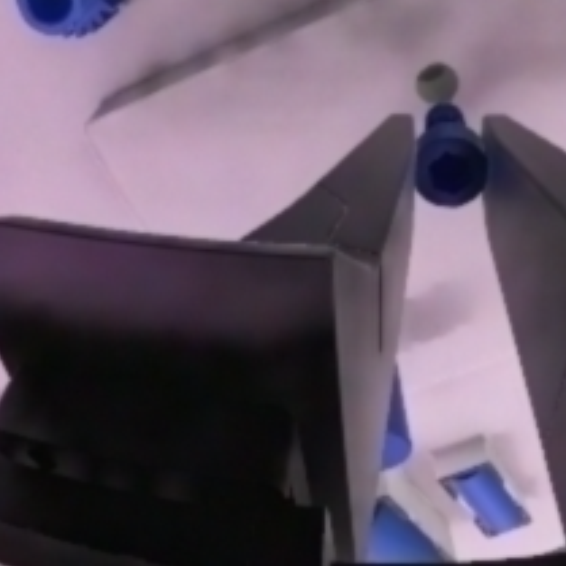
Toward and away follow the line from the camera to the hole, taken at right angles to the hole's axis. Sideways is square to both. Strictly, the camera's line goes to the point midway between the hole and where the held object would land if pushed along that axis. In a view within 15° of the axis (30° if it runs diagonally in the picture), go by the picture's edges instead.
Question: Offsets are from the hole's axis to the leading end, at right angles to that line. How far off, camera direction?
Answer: 6.6 mm too far from the camera.
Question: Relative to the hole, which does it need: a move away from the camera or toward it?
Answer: toward
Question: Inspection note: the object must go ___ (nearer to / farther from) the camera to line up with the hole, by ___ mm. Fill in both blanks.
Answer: Nearer to, 6.6 mm
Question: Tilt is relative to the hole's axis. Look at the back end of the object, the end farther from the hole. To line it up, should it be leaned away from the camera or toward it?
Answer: Away
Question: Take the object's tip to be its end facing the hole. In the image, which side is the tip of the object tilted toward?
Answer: Right
